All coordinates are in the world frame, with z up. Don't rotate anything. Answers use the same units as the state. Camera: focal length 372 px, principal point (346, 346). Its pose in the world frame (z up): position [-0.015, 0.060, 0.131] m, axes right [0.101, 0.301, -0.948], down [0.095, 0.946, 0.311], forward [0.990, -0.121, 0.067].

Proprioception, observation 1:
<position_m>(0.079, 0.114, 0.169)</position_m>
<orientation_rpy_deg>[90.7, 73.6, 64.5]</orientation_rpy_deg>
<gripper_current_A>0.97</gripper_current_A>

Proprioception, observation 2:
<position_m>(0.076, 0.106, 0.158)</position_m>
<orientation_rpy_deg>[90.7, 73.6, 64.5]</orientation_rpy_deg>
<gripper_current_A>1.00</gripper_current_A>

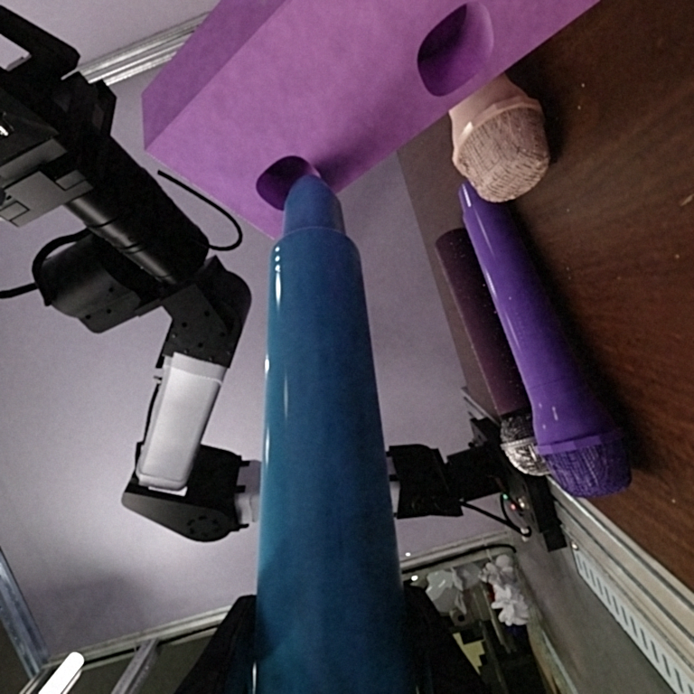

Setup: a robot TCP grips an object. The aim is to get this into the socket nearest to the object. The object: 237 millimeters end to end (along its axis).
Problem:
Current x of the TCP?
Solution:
0.076 m
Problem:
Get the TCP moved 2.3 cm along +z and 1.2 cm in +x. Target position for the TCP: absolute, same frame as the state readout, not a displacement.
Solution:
(0.088, 0.106, 0.181)
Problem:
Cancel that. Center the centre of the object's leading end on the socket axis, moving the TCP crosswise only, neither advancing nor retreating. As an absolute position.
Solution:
(0.073, 0.105, 0.166)
